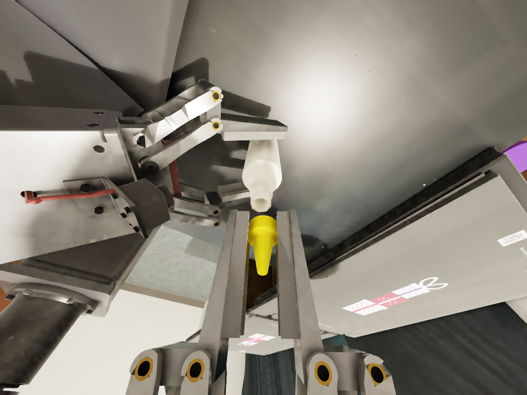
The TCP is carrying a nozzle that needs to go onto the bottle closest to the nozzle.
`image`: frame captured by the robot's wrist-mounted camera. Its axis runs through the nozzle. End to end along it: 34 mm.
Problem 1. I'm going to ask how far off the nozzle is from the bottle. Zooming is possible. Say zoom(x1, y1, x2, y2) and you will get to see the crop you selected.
zoom(190, 160, 330, 300)
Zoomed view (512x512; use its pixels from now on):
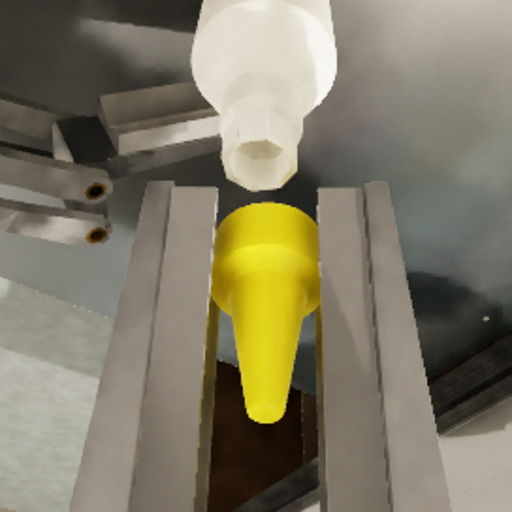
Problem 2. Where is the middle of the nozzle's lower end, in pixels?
(268, 241)
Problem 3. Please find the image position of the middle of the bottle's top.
(259, 163)
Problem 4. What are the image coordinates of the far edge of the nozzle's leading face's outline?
(267, 279)
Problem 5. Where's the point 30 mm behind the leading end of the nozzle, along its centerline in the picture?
(265, 389)
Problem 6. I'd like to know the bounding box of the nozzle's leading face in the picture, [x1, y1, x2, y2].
[214, 200, 322, 279]
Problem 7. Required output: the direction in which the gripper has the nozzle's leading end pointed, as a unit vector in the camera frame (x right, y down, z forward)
[0.01, -0.56, 0.83]
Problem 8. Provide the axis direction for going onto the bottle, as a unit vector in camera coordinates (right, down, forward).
[0.01, -0.62, 0.78]
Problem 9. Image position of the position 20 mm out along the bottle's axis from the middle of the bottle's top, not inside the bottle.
(256, 239)
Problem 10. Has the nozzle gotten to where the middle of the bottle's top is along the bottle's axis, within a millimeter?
No
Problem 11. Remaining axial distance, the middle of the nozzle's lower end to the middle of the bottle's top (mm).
16.1 mm
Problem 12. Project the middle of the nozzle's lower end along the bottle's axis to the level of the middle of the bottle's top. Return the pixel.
(269, 182)
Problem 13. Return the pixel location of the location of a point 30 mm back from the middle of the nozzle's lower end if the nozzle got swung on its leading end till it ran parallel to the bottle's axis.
(265, 397)
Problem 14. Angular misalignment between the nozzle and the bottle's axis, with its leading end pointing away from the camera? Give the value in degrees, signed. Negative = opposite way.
4
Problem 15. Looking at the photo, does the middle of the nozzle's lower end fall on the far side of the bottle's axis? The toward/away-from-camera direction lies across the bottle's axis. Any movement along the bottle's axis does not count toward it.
Yes
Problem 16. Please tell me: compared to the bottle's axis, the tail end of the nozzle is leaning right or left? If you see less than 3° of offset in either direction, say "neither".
neither
